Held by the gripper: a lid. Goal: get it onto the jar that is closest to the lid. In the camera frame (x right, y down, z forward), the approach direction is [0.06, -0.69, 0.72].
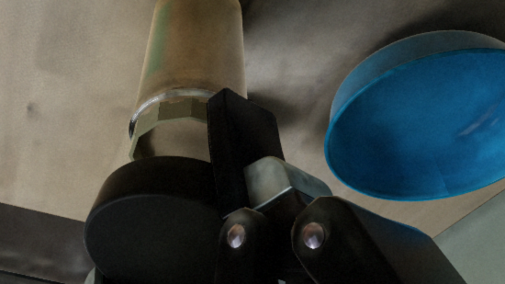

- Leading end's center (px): (183,220)
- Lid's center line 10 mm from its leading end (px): (176,249)
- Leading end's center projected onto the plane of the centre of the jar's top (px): (190,125)
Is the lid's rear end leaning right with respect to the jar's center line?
No
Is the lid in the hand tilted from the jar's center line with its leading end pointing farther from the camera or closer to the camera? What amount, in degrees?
6° farther
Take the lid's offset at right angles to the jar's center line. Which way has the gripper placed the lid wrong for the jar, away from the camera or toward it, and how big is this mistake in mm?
Toward the camera, 18.2 mm.
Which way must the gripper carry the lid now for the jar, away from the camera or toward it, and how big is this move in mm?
Away from the camera, 18.2 mm.
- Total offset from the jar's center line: 18.2 mm
